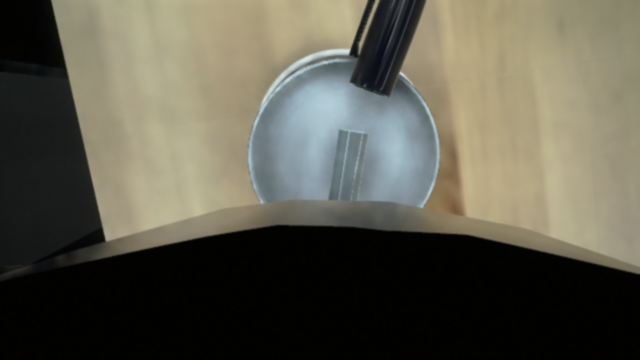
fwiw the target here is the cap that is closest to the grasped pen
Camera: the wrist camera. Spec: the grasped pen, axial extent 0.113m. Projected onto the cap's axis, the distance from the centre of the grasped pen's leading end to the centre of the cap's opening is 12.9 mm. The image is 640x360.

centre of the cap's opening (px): (369, 90)
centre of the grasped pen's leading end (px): (353, 131)
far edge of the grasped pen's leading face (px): (353, 130)
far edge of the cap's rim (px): (369, 90)
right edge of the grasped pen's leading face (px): (368, 133)
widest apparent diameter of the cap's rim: 35 px
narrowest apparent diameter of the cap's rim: 1 px
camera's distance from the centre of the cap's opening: 15.5 cm
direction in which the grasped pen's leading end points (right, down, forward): [0.15, -0.98, -0.16]
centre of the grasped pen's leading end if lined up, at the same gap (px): (353, 131)
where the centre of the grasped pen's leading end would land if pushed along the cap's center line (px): (369, 90)
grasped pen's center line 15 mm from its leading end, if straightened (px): (336, 177)
